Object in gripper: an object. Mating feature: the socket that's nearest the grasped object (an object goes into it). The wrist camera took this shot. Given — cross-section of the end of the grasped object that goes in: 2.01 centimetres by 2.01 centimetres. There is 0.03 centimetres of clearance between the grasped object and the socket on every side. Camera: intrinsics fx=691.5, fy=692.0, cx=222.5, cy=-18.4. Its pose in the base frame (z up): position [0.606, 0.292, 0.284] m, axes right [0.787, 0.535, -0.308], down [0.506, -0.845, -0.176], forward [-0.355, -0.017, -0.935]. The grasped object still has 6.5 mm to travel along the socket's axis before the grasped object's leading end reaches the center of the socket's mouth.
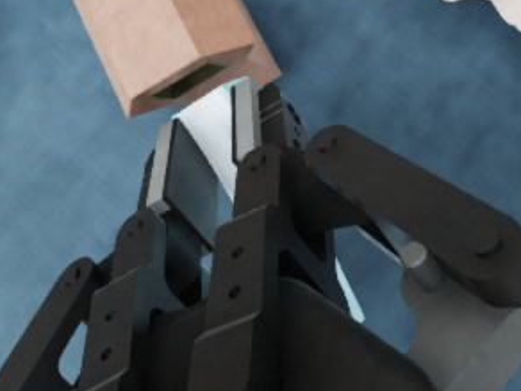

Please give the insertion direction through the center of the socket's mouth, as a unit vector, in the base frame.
[-0.89, 0.46, 0.00]
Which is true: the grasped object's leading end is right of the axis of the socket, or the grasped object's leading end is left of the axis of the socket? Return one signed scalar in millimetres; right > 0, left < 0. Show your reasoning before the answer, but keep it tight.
Leading end at [211, 92], socket at [190, 81]
Gap along the axis ≈ 6.5 mm
Pushed straight in, it lands at [201, 74]
Its miss has a component of 13.0 px right
Scale that way ≈ 3.24 px/mm
Offset = 13.0 / 3.24 = 4.0 mm
Final answer: 4.0
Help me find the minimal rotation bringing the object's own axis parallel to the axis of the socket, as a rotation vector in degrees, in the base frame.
[0, -1, 1]
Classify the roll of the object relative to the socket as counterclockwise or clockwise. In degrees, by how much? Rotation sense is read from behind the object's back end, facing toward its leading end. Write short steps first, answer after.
Across its leading end, its midline runs from [187, 107] to [235, 77]
Matched to the socket, that would run from [184, 108] to [238, 77]
So it's rolled about 13° counterclockwise
Final answer: 13° counterclockwise
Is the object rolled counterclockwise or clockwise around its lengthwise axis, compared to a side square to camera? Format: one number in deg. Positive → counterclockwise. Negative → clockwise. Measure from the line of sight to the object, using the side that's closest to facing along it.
30
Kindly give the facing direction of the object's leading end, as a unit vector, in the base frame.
[-0.88, 0.47, 0.01]
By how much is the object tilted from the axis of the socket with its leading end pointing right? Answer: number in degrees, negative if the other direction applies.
1
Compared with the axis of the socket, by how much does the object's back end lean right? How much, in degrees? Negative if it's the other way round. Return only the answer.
-1
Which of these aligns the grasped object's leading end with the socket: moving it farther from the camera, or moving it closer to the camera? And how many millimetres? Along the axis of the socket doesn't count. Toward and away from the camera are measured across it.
Can't tell exactly from this view: somewhere between 5.0 mm closer and 7.0 mm farther. A closer look or another angle would help.
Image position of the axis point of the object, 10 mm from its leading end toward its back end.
[225, 122]
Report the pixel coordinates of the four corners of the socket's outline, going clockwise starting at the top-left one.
[150, 97], [207, 62], [228, 67], [175, 98]
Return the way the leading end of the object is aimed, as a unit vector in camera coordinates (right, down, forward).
[-0.44, -0.85, 0.29]
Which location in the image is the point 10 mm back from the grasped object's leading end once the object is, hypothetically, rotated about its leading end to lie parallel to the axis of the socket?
[226, 122]
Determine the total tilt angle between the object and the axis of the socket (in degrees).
1
